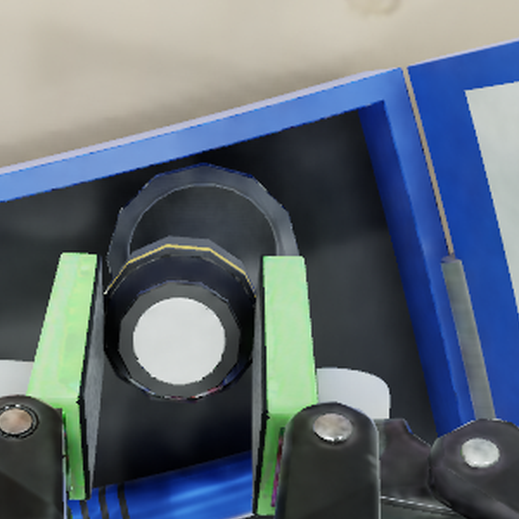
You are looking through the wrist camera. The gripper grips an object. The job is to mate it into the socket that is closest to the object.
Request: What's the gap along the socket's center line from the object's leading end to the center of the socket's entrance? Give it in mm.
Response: Hard to tell from nearly end-on: probably 9 to 29 mm. A side view would help.
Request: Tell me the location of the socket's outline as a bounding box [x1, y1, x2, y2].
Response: [126, 184, 280, 333]
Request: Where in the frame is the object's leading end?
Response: [182, 308]
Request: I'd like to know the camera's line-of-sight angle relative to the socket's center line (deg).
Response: 11
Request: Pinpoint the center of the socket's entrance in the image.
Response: [203, 260]
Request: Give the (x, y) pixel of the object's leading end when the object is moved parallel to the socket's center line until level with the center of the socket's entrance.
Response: [182, 293]
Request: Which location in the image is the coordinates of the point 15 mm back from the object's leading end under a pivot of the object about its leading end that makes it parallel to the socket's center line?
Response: [181, 328]
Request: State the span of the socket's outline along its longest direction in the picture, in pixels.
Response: 155
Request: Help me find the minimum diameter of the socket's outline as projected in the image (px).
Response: 149
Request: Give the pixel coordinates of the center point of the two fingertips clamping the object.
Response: [181, 303]
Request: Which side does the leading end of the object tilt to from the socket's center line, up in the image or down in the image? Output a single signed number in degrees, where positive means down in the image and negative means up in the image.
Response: 1
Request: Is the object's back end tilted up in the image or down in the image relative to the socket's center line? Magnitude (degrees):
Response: 1° up
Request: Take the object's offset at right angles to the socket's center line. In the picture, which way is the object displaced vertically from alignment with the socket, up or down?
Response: Down
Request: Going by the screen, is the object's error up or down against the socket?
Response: The error is down on the screen.
